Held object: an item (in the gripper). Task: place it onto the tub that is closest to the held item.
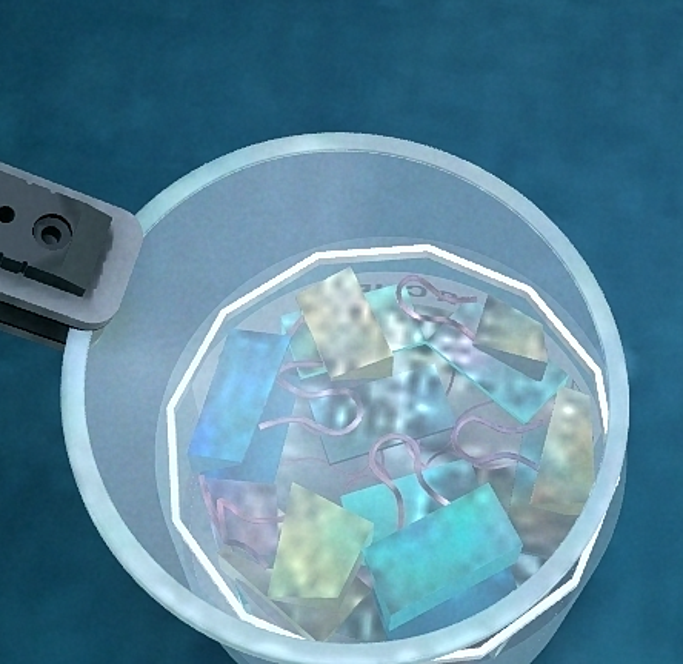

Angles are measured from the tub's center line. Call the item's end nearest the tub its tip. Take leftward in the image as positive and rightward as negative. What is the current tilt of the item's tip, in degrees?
4.0°
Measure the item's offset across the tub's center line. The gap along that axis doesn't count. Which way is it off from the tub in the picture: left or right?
Left
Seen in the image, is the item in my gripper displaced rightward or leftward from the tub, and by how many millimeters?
Leftward, 8.6 mm
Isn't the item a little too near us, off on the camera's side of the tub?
Yes
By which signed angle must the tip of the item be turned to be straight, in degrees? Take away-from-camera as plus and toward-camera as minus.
-3.1°
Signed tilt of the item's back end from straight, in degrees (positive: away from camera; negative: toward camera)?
-3.1°
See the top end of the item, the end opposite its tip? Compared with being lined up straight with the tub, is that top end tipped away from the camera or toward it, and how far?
Toward the camera, 3.1 degrees.
